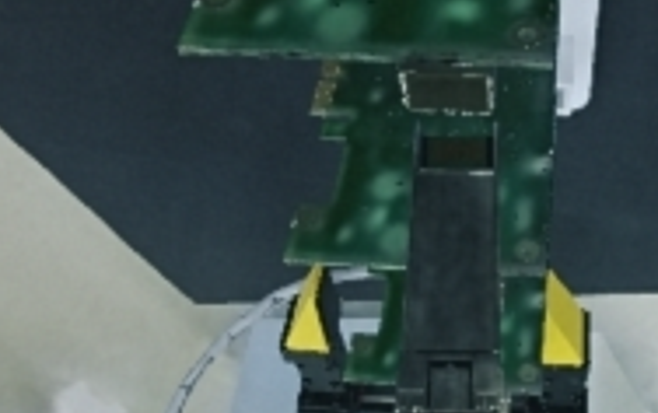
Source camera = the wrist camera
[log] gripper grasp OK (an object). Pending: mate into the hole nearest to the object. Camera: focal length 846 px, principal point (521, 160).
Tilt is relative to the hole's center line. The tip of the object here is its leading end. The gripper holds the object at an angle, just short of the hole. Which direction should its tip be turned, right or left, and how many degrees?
Right, 5.0 degrees
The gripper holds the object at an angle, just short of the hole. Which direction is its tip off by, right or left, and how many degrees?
Left, 5.0 degrees
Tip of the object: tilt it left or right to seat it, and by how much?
Right by 5.0°
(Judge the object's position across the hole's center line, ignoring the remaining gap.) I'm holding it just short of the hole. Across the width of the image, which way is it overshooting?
To the right.
